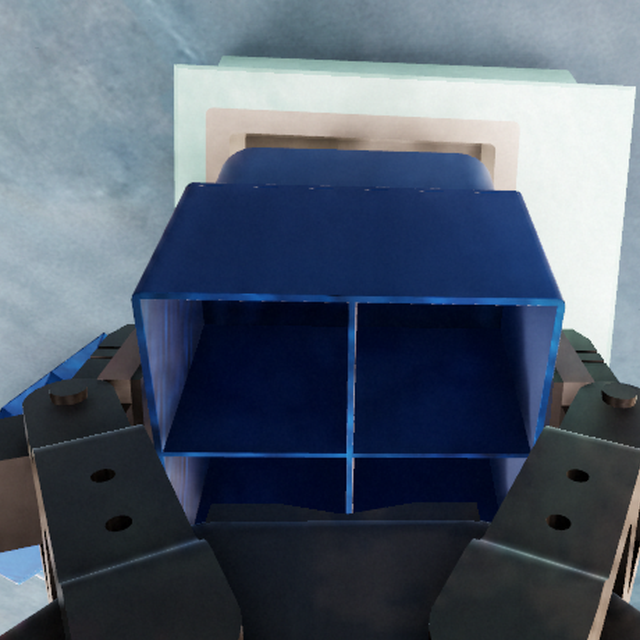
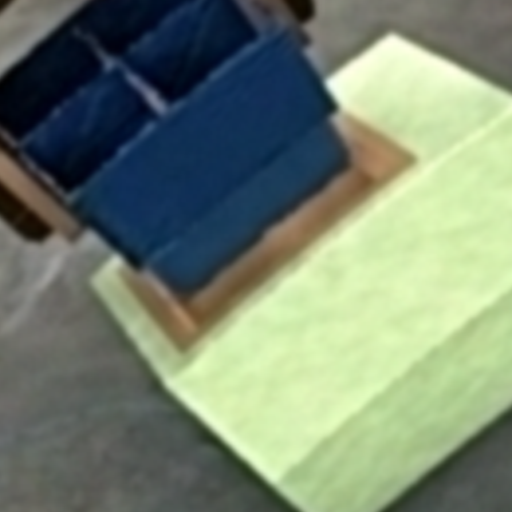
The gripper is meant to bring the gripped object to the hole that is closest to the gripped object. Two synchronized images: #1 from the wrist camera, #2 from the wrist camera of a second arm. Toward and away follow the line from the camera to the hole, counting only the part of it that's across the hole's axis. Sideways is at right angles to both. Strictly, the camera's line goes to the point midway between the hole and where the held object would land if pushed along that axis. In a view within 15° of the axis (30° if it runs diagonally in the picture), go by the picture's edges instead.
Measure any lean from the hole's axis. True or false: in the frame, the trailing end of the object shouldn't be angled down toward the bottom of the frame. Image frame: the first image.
True
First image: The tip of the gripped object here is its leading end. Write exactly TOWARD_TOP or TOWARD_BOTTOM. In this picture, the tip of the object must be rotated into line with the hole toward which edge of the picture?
TOWARD_BOTTOM
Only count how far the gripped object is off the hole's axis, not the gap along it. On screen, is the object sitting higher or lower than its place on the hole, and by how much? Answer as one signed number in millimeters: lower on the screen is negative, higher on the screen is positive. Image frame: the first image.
+3.2 mm
